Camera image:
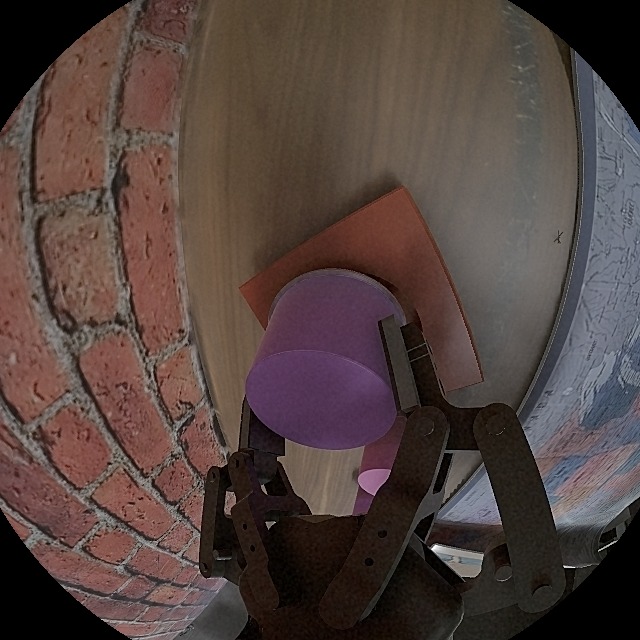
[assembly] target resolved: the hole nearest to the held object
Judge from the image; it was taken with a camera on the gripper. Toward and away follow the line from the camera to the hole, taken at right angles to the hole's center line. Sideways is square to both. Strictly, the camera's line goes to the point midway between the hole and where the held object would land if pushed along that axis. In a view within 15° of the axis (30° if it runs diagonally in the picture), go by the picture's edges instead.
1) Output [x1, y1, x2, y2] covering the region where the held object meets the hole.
[220, 160, 500, 440]
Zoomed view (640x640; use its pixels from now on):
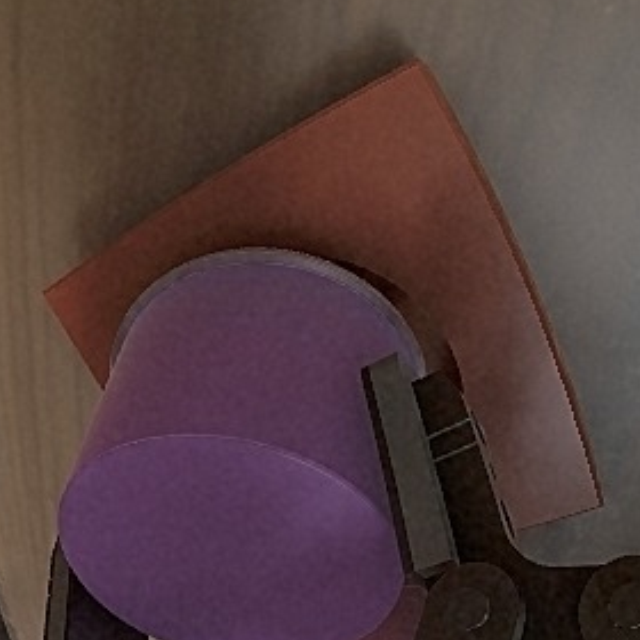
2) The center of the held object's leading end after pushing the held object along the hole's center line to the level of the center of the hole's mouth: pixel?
(283, 374)
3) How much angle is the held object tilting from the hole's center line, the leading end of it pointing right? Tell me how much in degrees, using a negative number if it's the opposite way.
-12
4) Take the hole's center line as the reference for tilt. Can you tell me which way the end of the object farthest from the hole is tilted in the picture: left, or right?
Right
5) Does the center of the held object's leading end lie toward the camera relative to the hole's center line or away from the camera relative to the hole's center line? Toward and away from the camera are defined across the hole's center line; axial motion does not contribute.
Toward
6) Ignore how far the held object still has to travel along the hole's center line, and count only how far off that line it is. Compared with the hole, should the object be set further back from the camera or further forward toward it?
Further back
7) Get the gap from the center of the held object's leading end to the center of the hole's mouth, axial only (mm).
13.3
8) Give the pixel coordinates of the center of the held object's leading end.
(266, 398)
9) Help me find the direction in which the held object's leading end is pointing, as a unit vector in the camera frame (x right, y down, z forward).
[0.18, -0.52, 0.84]
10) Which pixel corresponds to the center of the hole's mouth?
(310, 403)
